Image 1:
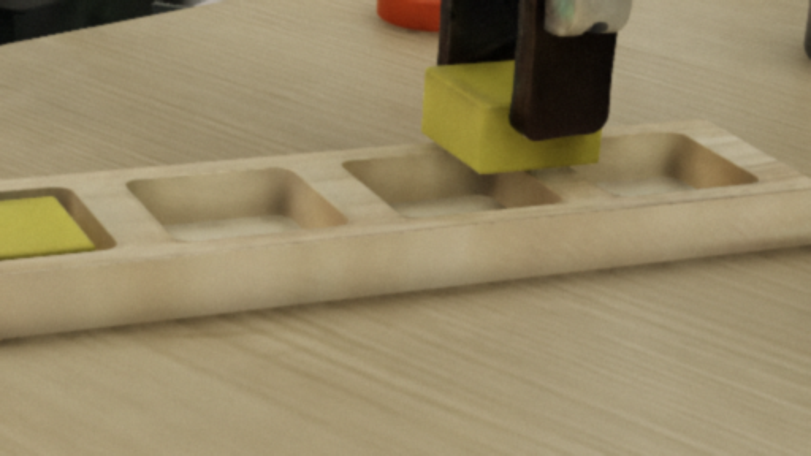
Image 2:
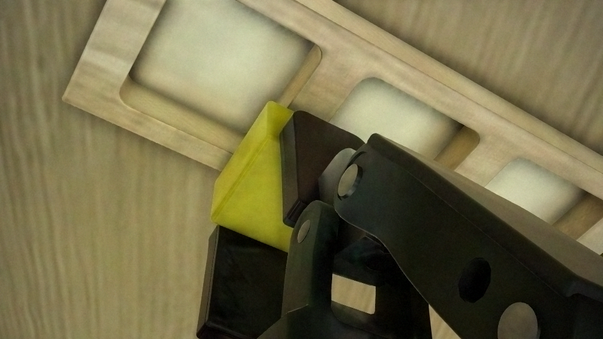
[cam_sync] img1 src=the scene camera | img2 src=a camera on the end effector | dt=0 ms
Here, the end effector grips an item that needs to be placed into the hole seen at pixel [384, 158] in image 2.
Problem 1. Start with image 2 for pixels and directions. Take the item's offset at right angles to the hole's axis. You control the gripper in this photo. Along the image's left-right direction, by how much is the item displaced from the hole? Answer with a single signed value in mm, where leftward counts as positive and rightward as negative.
+25.8 mm

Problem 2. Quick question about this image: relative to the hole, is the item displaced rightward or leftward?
It's displaced leftward.

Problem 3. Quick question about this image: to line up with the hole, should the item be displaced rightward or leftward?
It should be displaced rightward.
